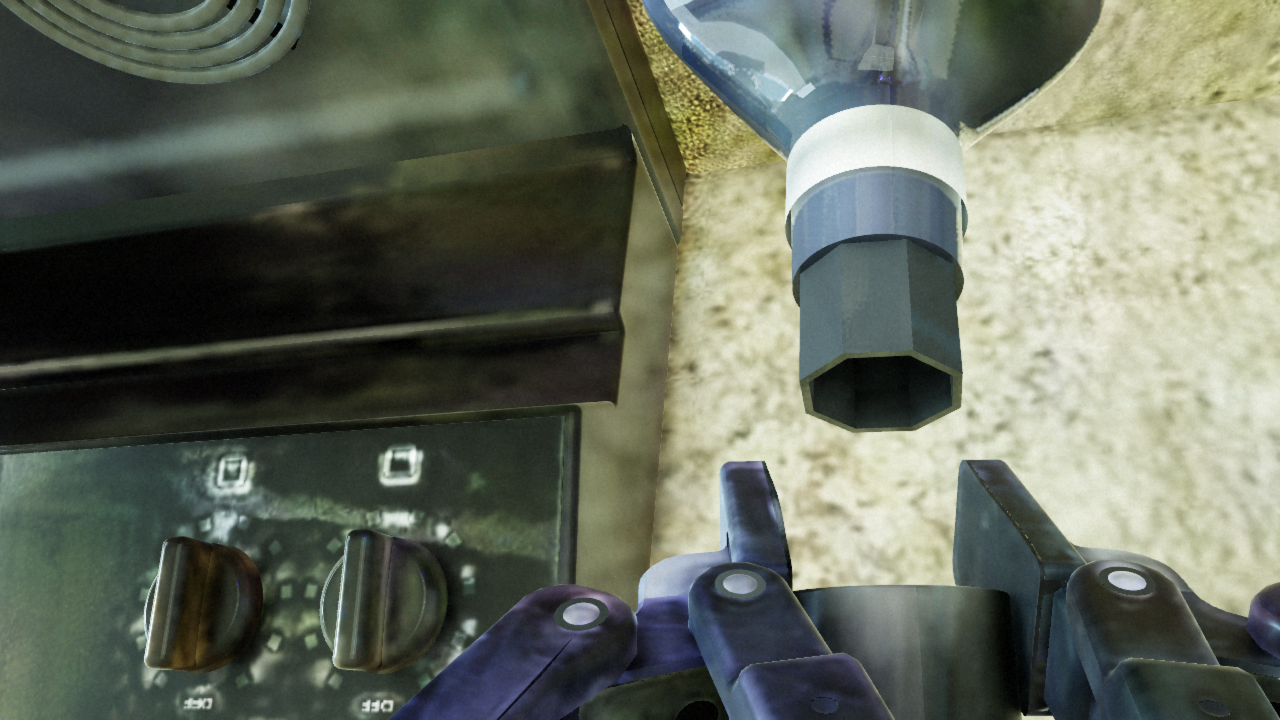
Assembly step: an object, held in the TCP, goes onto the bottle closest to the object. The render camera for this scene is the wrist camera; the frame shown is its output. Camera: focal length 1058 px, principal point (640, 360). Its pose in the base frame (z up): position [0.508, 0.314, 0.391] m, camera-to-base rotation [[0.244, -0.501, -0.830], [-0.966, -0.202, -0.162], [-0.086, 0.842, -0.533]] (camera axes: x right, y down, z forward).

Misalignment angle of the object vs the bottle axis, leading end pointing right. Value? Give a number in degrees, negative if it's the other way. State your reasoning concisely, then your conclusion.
Leading end at (889, 596)
10 mm back along its center line: (893, 670)
If it were straight, that would be at (892, 667)
The difference has a component of 1.6 px right
At about 7.56 px/mm, that's 1.6 / 7.56 = 0.2 mm
Its tail end leans asin(0.2 / 10) = 1° that way, so its leading end points left
=> -1
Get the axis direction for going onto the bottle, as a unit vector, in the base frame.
[0.00, 0.00, -1.00]
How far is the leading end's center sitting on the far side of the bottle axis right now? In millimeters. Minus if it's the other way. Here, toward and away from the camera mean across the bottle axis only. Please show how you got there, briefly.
Leading end at (889, 596), bottle at (880, 394)
Gap along the axis ≈ 34.9 mm
Pushed straight on, it lands at (880, 383)
Its miss has a component of 10.7 px closer to the camera
Scale that way ≈ 3.25 px/mm
Offset = 10.7 / 3.25 = 3.3 mm
=> -3.3
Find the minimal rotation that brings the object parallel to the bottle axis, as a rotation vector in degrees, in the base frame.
[-8, 13, 0]
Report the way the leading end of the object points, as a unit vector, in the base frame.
[0.22, 0.13, -0.97]
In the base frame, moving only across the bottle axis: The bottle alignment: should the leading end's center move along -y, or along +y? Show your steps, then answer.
Move right ≈ -0.1 mm, along [0.44, -0.90, 0.00]
Move farther from the camera ≈ 3.3 mm, along [-0.90, -0.44, 0.00]
y: -0.1 × -0.9 + 3.3 × -0.44 = -1.4 mm
=> -y
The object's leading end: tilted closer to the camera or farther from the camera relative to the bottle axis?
closer
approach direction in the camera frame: [0.09, -0.84, 0.53]
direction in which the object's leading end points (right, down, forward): [0.01, -0.95, 0.31]
